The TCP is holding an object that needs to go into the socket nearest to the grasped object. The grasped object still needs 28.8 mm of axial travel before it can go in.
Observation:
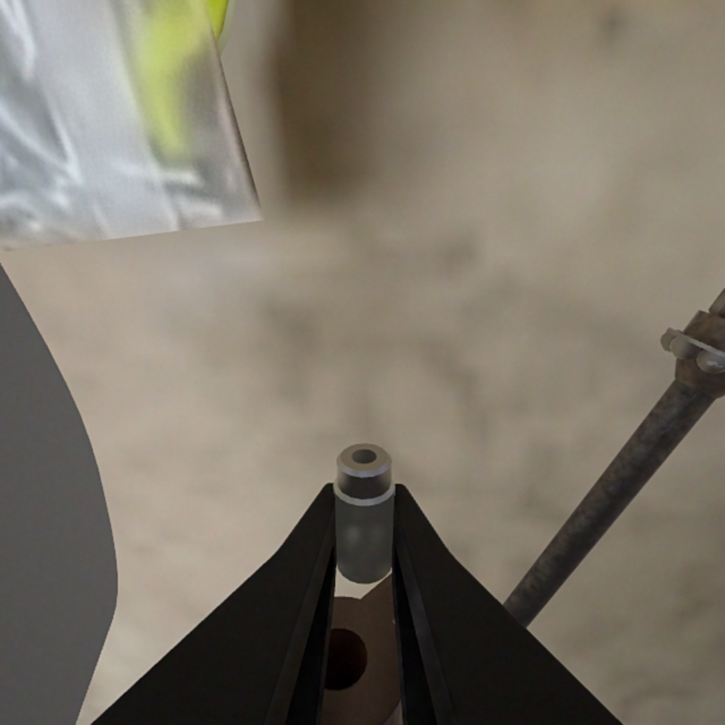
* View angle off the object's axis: 42°
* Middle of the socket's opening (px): (337, 657)

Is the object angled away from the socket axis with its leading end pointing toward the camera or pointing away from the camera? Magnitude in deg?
Away, 2°

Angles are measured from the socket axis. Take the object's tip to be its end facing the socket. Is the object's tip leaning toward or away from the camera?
It's leaning away from the camera.

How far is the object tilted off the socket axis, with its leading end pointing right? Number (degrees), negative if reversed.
0
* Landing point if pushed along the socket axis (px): (365, 642)
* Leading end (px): (364, 564)
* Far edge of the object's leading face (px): (363, 544)
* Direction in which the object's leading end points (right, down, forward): [0.00, 0.93, 0.36]

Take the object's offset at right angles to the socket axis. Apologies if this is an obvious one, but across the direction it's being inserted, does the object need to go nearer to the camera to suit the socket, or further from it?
nearer

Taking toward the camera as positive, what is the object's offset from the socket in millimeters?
-4 mm
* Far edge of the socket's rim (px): (337, 627)
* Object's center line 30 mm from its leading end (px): (364, 470)
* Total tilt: 2°
